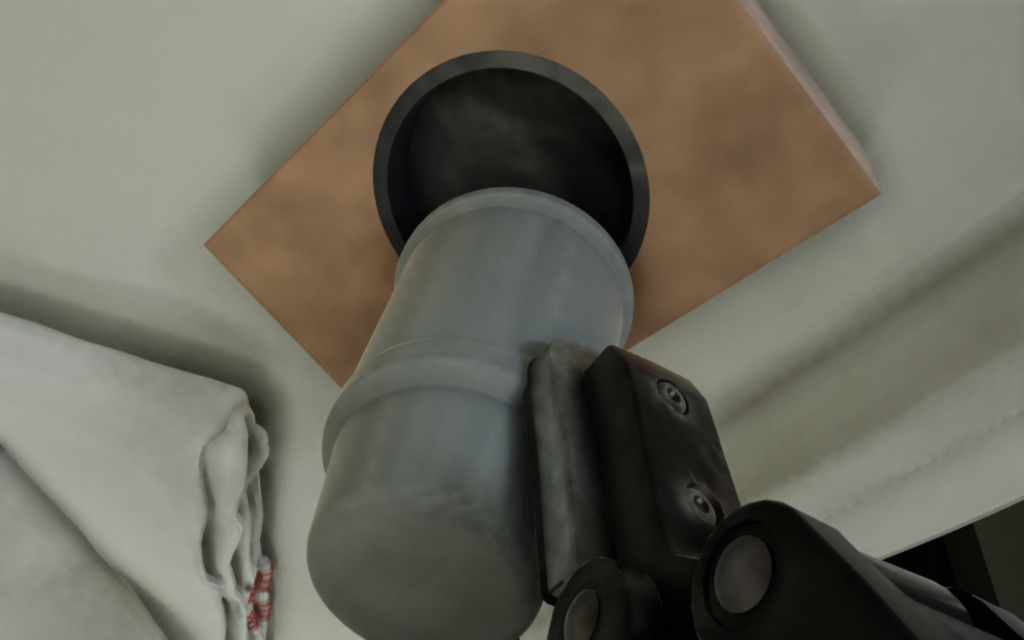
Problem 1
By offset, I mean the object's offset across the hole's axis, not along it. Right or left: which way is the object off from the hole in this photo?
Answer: It's off to the right.
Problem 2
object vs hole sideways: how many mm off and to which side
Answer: 4.0 mm, right
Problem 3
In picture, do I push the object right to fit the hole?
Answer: No
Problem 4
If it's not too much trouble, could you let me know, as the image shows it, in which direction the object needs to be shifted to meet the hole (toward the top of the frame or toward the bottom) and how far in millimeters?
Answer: Toward the top of the frame, 16.3 mm
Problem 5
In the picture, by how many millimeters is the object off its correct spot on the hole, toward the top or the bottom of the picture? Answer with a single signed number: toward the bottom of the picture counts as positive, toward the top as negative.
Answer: +16.3 mm
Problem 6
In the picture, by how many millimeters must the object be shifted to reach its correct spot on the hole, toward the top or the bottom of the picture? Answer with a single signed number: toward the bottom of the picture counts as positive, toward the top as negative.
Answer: -16.3 mm
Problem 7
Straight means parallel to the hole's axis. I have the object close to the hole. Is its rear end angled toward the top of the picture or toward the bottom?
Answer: Bottom
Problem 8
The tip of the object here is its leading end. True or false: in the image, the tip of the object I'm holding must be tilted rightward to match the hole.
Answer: True
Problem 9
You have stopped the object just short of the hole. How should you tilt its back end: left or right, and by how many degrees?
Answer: Left, 6°
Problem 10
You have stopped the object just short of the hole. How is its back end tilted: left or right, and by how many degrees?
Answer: Right, 6°
